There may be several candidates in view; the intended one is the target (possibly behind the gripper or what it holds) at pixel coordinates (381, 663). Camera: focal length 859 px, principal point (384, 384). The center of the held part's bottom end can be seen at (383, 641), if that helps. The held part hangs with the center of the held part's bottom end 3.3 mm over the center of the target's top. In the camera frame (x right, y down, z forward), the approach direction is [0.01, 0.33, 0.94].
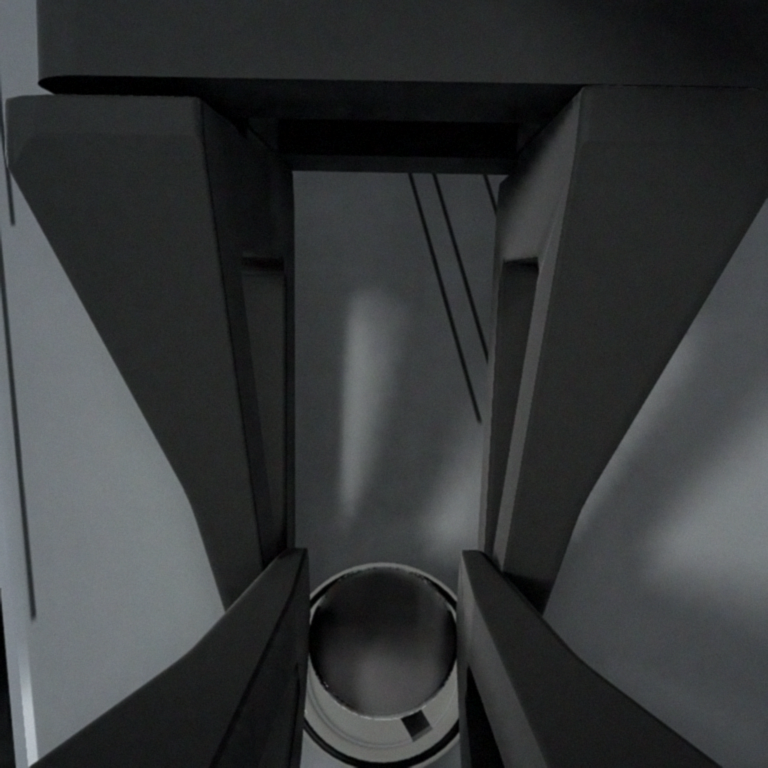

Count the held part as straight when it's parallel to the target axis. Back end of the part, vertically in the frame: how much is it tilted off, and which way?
5°, up
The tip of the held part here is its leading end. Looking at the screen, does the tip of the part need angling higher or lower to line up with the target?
Higher
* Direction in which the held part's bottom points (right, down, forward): [-0.01, 0.41, 0.91]
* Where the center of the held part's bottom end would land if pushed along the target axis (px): (383, 643)
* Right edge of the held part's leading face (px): (456, 642)
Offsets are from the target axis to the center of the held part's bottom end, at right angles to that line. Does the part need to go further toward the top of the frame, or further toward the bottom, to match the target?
Further toward the bottom
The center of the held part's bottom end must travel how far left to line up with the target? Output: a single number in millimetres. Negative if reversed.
0
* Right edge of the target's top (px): (473, 663)
